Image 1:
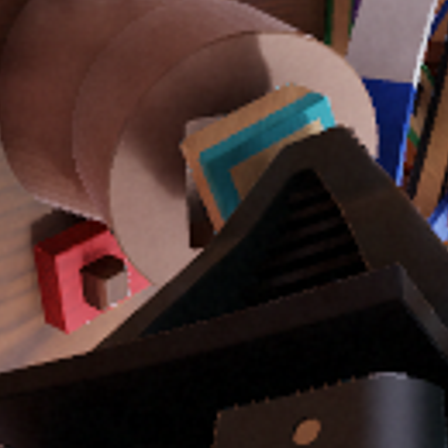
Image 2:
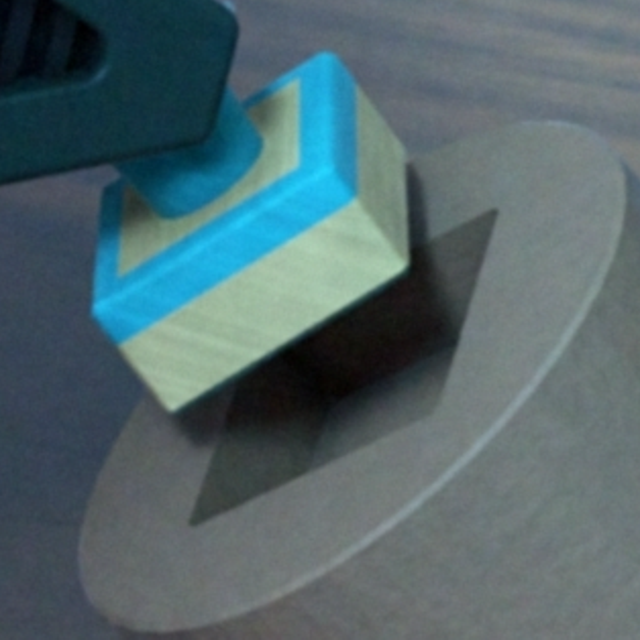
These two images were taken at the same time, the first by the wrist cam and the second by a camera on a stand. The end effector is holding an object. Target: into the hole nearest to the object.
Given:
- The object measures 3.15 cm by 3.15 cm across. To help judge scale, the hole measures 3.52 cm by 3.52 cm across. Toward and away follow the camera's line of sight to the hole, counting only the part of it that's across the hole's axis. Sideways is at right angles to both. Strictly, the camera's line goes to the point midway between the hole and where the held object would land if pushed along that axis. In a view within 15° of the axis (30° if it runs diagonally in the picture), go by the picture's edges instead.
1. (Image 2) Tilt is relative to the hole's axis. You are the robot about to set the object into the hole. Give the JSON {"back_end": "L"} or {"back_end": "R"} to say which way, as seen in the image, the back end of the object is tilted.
{"back_end": "R"}
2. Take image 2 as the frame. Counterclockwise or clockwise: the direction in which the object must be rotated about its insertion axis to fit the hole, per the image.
clockwise
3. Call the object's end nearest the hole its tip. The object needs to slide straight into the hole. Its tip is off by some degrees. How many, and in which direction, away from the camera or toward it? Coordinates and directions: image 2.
2 degrees, toward the camera.
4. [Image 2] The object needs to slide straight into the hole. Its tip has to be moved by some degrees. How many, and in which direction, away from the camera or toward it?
2 degrees, away from the camera.
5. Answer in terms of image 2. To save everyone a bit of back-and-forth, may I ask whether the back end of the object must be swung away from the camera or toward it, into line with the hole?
Toward
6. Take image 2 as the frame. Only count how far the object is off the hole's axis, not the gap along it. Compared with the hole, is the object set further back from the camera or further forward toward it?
Further back
